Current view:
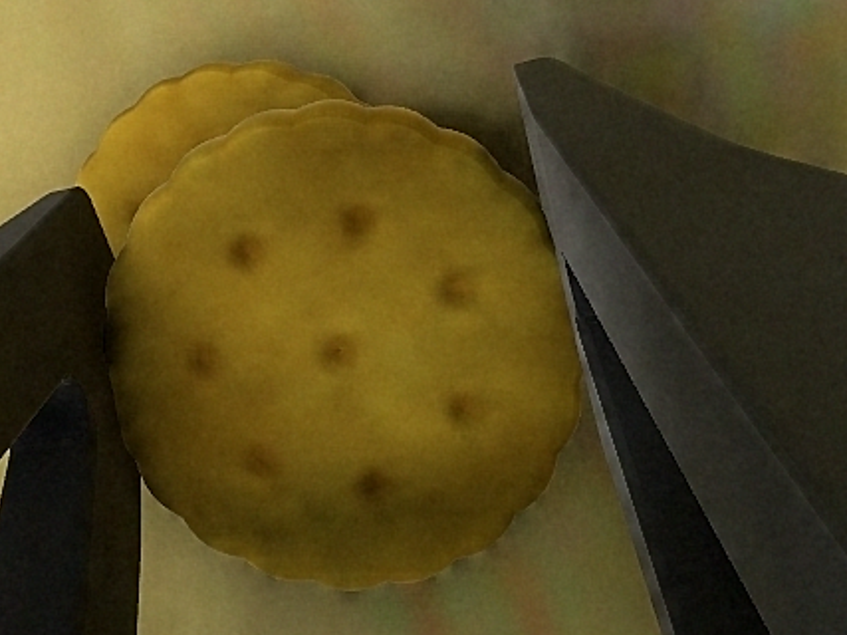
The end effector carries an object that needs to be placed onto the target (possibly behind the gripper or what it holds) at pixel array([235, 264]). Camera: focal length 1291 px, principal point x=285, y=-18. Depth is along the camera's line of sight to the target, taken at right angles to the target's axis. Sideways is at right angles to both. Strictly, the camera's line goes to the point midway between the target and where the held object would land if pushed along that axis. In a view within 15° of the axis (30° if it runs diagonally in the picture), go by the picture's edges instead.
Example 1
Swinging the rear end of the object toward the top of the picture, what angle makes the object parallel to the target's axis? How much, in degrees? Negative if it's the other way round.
+11
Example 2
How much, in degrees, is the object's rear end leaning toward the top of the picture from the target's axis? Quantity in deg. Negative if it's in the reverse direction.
-11
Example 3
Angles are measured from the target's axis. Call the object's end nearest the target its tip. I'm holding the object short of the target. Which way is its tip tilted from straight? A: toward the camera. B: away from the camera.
B
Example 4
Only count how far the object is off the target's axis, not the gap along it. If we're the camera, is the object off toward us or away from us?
toward us
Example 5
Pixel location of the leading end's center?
x=343, y=329
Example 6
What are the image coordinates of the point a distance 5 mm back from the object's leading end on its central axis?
x=339, y=350
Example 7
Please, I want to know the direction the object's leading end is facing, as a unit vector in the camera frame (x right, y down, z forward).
[0.09, -0.03, 1.00]
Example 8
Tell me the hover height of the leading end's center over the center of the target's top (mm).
10 mm
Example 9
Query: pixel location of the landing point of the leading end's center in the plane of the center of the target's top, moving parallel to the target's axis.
x=377, y=304
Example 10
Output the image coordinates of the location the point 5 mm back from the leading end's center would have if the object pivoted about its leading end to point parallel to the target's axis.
x=322, y=344
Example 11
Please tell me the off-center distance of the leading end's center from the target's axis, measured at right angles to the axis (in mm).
13 mm
